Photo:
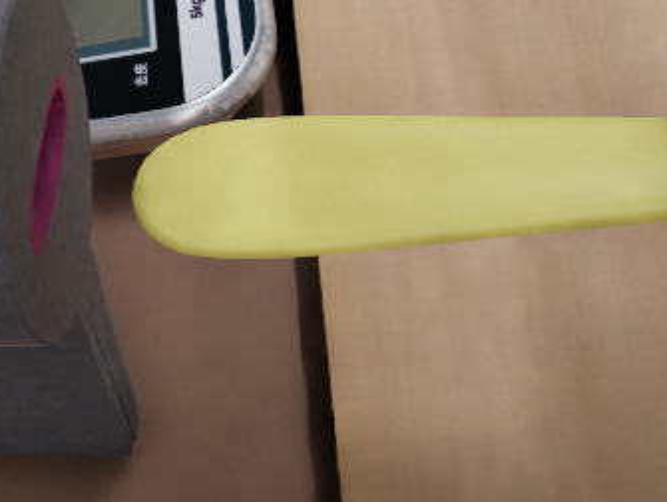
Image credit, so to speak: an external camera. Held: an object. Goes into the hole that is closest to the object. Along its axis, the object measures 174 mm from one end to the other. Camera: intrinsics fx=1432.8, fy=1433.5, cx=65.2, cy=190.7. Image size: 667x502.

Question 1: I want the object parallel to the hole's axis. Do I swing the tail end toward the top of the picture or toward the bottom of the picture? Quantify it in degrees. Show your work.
Leading end at (133, 191)
50 mm back along its center line: (515, 177)
If it were straight, that would be at (515, 178)
The difference has a component of 1.0 px toward the top of the picture
At about 7.82 px/mm, that's 1.0 / 7.82 = 0.1 mm
Its tail end leans asin(0.1 / 50) = 0° that way
Answer: 0°
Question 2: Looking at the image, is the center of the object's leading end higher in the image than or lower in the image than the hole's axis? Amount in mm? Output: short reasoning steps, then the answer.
Leading end at (133, 191), hole at (49, 161)
Gap along the axis ≈ 12.1 mm
Pushed straight in, it lands at (48, 193)
Its miss has a component of 32.6 px toward the bottom of the picture
Scale that way ≈ 7.17 px/mm
Offset = 32.6 / 7.17 = 4.5 mm
Answer: Lower, 4.5 mm
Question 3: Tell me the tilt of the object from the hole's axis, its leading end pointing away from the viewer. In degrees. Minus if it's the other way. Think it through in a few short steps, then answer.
If it were straight, the object would be seen about 78° from end-on
It's seen about 77° from end-on
Its tail end leans 78 - 77 = 1° toward the viewer, so its leading end points away from the viewer
Answer: 1
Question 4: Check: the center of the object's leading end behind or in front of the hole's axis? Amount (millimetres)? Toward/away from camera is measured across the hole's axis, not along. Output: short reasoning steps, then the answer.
Leading end at (133, 191), hole at (49, 161)
Gap along the axis ≈ 12.1 mm
Pushed straight in, it lands at (48, 193)
Its miss has a component of 2.4 px toward the viewer
Scale that way ≈ 1.88 px/mm
Offset = 2.4 / 1.88 = 1.3 mm
Answer: In front, 1.3 mm
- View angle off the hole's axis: 75°
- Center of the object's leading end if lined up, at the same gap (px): (134, 157)
